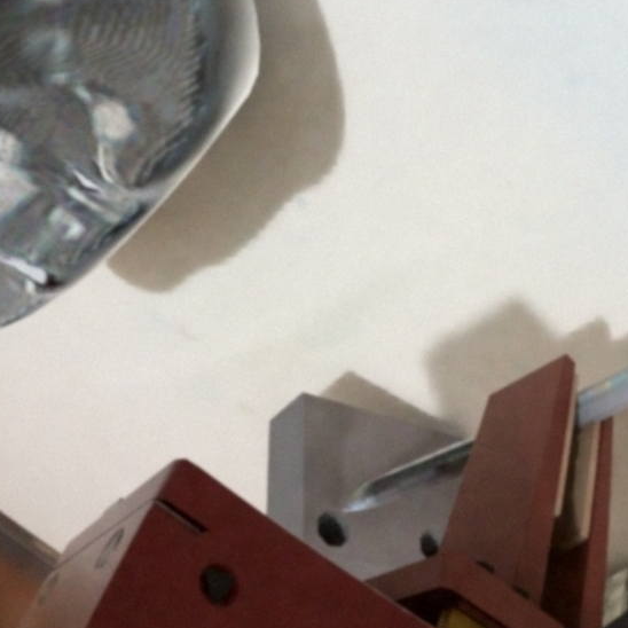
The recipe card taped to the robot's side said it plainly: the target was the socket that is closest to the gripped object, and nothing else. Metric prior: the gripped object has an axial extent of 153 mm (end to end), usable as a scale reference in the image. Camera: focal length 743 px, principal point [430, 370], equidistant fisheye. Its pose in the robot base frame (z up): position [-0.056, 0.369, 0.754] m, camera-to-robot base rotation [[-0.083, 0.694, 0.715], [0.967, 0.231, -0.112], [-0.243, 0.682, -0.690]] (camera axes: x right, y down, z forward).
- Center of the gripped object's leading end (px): [341, 509]
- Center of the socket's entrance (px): [333, 528]
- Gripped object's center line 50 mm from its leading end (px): [462, 453]
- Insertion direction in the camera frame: [-0.62, 0.44, 0.65]
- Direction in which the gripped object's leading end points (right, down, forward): [-0.68, 0.40, 0.61]
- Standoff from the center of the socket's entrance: 4 mm
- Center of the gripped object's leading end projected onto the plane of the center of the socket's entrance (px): [334, 512]
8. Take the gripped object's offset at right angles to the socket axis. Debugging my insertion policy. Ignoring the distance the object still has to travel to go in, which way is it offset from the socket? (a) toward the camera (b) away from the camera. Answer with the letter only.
b
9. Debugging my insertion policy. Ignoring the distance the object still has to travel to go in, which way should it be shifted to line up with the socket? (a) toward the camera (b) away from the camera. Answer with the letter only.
a
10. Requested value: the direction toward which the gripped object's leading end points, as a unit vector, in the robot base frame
[0.77, -0.63, 0.02]
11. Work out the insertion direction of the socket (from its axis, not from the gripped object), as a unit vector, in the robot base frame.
[0.82, -0.57, 0.00]
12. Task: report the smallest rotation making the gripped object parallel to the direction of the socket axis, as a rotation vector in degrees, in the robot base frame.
[1, 1, 5]
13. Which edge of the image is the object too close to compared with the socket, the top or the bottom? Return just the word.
top
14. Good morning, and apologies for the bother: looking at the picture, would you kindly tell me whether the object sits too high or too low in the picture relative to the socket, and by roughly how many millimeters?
Too high, by 4 mm
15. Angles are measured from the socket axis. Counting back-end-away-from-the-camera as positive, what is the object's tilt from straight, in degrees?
3 degrees
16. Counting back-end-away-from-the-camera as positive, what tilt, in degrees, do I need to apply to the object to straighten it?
-3 degrees
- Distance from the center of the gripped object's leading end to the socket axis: 5 mm
